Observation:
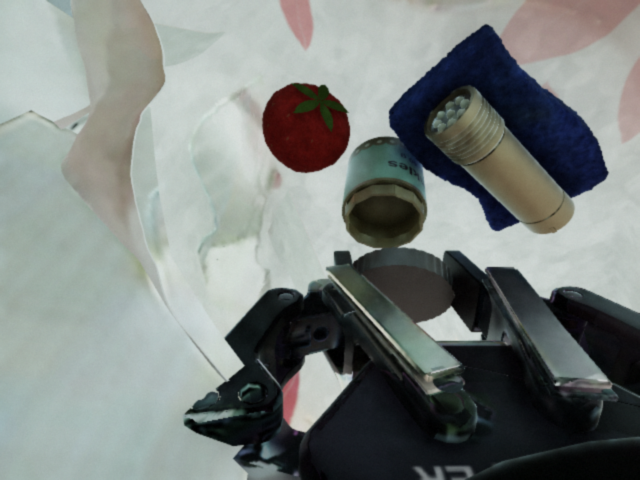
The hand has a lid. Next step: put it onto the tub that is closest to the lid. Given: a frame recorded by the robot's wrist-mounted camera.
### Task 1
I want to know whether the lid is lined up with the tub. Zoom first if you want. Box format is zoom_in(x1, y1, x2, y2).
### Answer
zoom_in(310, 150, 490, 330)
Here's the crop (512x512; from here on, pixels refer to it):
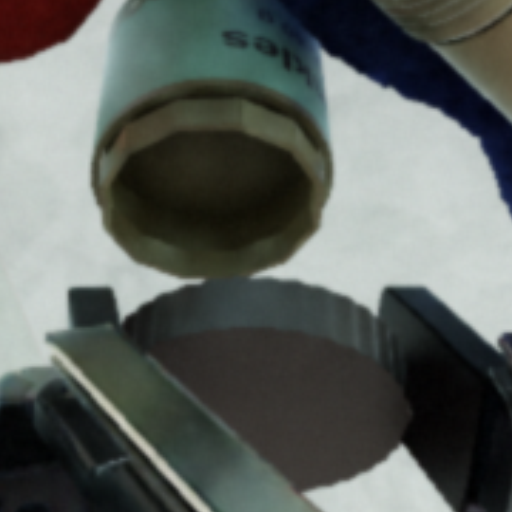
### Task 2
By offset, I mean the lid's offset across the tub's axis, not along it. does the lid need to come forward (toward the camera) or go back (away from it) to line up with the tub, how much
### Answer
forward, 3.5 mm
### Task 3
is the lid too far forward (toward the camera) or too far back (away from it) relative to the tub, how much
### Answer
too far back, 3.5 mm
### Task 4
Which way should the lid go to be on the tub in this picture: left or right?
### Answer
left
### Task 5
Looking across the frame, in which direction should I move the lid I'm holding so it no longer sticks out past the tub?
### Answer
To the left.
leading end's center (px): (250, 370)
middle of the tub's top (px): (209, 209)
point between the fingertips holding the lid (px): (239, 335)
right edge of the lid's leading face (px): (403, 374)
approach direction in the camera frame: [0.13, -0.74, 0.66]
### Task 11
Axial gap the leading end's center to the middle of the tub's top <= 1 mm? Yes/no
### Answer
no
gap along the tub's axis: 34.9 mm
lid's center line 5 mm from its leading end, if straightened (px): (250, 395)
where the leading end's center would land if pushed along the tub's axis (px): (246, 221)
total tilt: 1°
